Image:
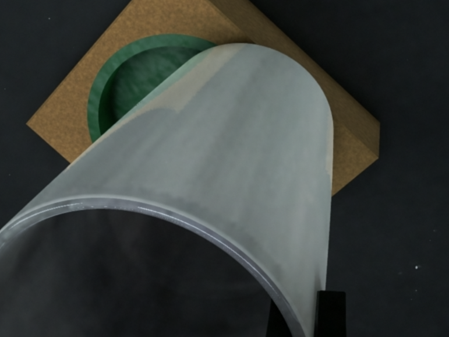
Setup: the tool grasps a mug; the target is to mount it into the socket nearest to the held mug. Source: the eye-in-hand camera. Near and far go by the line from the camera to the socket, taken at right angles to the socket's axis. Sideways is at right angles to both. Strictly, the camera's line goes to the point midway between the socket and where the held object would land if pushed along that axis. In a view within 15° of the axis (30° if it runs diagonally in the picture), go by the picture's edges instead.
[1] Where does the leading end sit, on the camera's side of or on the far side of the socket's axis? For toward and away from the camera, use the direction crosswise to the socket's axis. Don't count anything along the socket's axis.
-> camera's side
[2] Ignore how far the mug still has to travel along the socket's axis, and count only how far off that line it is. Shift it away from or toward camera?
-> Away
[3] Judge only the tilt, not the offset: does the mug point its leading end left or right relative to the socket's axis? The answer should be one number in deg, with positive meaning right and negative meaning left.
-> 1
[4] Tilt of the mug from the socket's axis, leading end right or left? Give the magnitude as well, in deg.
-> right, 1°
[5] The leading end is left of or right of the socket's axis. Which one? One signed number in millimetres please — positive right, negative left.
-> 22
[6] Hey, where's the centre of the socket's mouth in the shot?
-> (180, 128)
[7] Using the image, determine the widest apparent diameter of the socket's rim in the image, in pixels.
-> 174 px
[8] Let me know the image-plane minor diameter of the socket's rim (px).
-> 151 px
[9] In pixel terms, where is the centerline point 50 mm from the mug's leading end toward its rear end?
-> (215, 187)
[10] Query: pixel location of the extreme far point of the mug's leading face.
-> (209, 188)
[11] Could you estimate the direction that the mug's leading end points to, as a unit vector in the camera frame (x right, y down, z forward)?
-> [0.22, -0.33, 0.92]
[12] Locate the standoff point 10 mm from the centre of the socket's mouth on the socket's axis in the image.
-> (173, 139)
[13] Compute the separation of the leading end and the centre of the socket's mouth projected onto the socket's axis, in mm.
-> 3 mm
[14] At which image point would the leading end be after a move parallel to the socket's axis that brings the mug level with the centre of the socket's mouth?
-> (247, 121)
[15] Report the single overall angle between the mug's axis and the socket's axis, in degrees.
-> 1°
